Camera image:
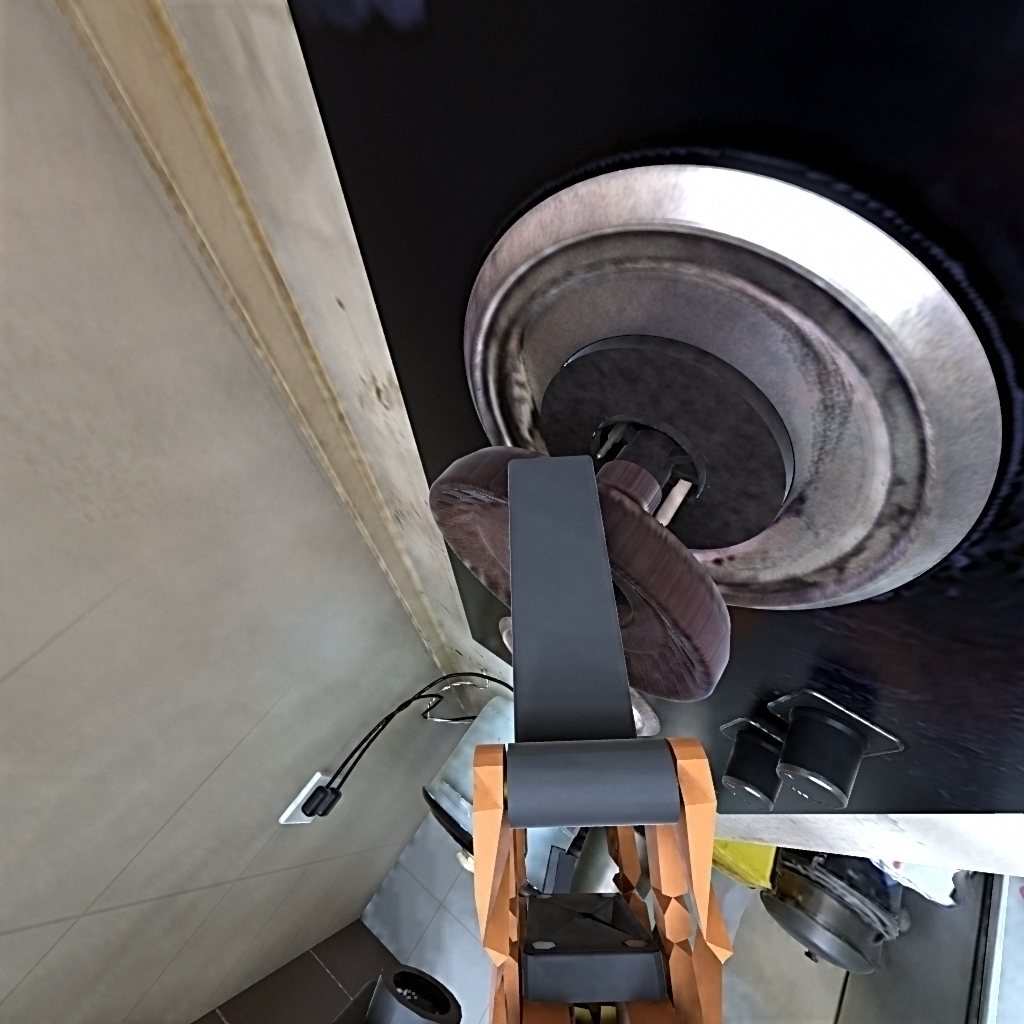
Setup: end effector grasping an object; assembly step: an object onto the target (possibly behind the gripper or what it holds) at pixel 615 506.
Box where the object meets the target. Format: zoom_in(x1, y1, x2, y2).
zoom_in(330, 340, 800, 810)
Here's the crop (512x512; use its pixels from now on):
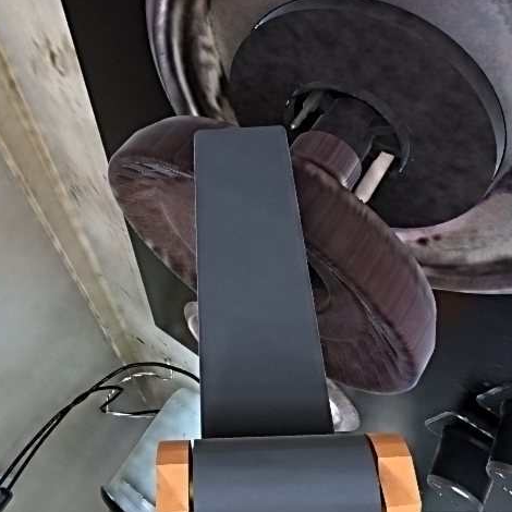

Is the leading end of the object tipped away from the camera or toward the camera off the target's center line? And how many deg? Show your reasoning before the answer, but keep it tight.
Leading end at (271, 239)
10 mm back along its center line: (255, 261)
If it were straight, that would be at (256, 260)
The difference has a component of 0.9 px away from the camera
At about 1.15 px/mm, that's 0.9 / 1.15 = 0.8 mm
Its rear end leans asin(0.8 / 10) = 5° that way, so its leading end points toward the camera
Answer: Toward, 5 degrees

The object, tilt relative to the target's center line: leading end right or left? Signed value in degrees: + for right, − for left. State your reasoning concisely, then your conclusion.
Leading end at (271, 239)
10 mm back along its center line: (255, 261)
If it were straight, that would be at (256, 260)
The difference has a component of 0.7 px left
At about 2.92 px/mm, that's 0.7 / 2.92 = 0.2 mm
Its rear end leans asin(0.2 / 10) = 1° that way, so its leading end points right
Answer: 1

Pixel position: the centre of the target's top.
(311, 181)

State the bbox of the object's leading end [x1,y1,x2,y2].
[145, 114, 437, 344]

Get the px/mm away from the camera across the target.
1.5

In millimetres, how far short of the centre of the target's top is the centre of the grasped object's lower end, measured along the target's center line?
30.1 mm

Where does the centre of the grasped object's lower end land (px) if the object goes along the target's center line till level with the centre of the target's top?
(311, 181)
